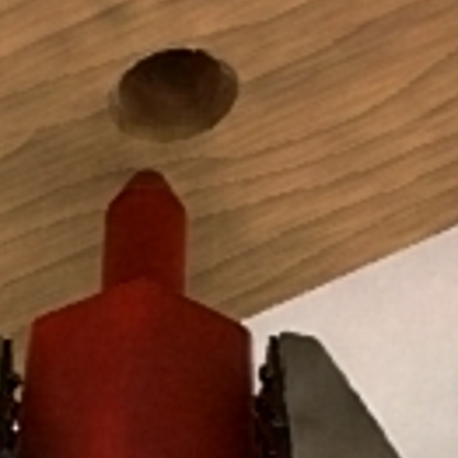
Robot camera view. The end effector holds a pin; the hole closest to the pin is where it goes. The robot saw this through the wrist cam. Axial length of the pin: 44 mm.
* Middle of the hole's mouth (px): x=173, y=96
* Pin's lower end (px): x=148, y=181
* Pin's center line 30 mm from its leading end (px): x=136, y=438
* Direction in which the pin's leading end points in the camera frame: [0.02, -0.60, 0.80]
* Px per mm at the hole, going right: 12.1
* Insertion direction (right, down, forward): [-0.18, -0.70, 0.69]
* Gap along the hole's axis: 1.4 mm
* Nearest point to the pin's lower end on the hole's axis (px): x=176, y=107
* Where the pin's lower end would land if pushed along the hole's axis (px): x=145, y=170
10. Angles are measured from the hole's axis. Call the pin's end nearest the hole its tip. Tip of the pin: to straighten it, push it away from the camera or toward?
Toward
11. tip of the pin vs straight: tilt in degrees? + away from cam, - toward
+10.6°
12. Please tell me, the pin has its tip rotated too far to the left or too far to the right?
Too far to the right.
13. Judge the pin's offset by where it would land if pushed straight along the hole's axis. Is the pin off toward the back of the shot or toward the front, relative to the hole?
Toward the back
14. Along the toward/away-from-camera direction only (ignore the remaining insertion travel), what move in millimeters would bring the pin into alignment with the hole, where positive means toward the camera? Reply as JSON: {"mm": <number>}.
{"mm": 8.0}
